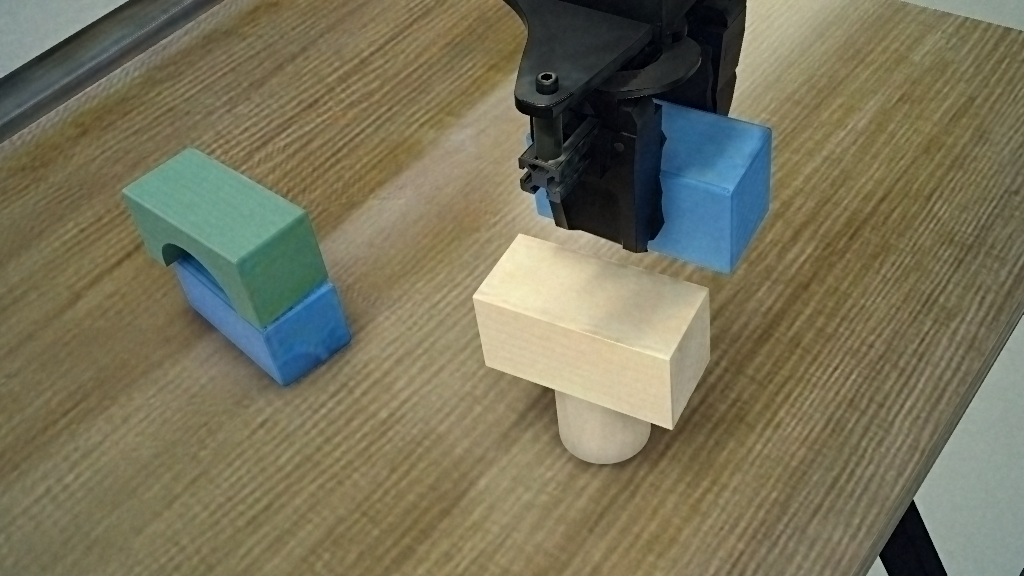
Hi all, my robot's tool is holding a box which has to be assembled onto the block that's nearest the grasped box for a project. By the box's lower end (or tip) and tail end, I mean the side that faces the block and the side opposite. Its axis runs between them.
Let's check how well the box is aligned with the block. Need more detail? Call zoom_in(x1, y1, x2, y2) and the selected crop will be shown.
zoom_in(380, 0, 920, 540)
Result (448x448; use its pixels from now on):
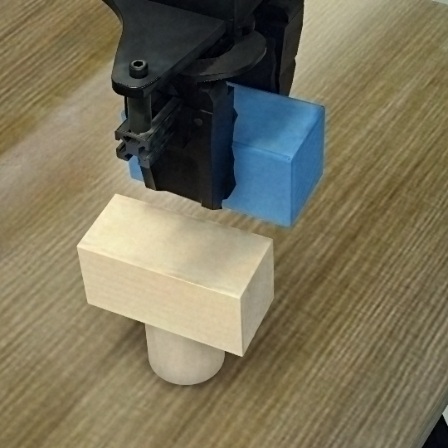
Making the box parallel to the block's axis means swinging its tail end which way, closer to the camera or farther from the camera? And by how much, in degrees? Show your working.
If it were straight, the box would be seen about 50° from end-on
It's seen about 49° from end-on
Its tail end leans 50 - 49 = 1° closer to the camera, so its lower end points farther from the camera
Answer: farther, 1 degree
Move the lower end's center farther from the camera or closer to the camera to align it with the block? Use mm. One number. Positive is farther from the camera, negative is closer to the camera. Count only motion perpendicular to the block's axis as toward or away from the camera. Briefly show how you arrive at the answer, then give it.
Lower end at (225, 177), block at (173, 242)
Gap along the axis ≈ 16.2 mm
Pushed straight on, it lands at (226, 212)
Its miss has a component of 26.6 px farther from the camera
Scale that way ≈ 1.98 px/mm
Offset = 26.6 / 1.98 = 13.4 mm
Answer: -13.4
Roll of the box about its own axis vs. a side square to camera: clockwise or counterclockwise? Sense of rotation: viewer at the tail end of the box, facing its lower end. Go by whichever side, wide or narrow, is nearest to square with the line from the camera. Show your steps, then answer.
Across its lower end, its midline runs from (148, 153) to (309, 202)
Square to the camera, that would run from (136, 181) to (316, 172)
So it's rolled about 28° clockwise
Answer: clockwise
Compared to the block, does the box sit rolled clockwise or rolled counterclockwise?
clockwise
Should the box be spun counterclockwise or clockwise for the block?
Counterclockwise
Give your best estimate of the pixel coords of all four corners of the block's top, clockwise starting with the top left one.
(114, 192), (276, 238), (240, 298), (72, 245)
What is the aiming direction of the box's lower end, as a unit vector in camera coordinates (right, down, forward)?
[0.11, 0.71, 0.69]
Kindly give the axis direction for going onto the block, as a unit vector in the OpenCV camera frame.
[0.10, 0.72, 0.68]
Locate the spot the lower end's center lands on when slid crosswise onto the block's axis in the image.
(170, 206)
